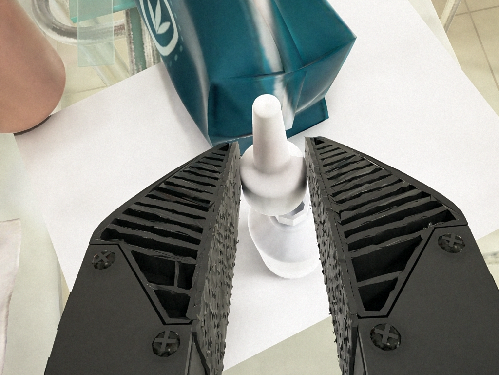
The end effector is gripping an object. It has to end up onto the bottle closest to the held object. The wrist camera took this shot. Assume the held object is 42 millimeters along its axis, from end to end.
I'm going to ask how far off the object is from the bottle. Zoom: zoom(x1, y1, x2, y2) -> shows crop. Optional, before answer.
zoom(190, 70, 370, 250)
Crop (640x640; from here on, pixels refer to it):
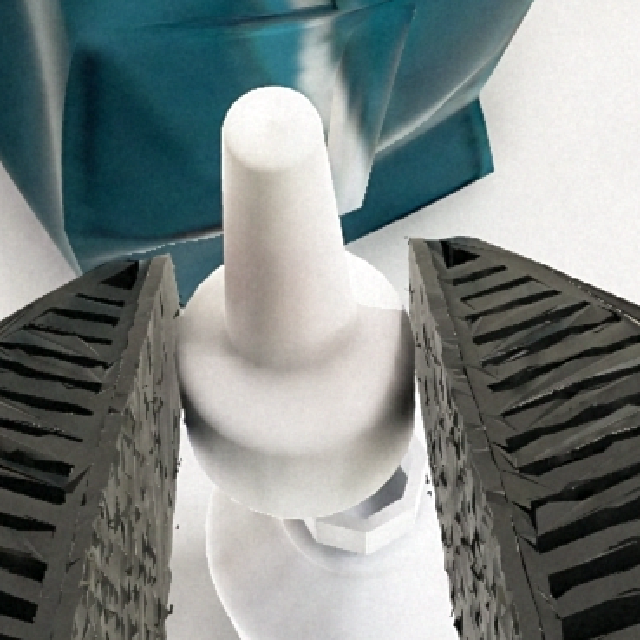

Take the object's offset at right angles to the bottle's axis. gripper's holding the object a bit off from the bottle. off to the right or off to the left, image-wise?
to the left

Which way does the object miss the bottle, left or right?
left

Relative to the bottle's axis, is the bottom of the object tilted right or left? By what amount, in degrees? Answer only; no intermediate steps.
0.0°

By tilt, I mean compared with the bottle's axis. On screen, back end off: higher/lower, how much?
Higher, 9.3°

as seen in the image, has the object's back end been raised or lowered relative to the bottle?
it's been raised.

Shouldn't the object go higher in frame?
Yes

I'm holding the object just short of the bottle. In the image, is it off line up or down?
down

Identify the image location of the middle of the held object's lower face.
(300, 418)

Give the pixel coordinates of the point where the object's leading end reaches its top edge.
(299, 318)

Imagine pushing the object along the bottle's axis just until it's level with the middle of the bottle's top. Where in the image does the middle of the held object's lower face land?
(312, 499)
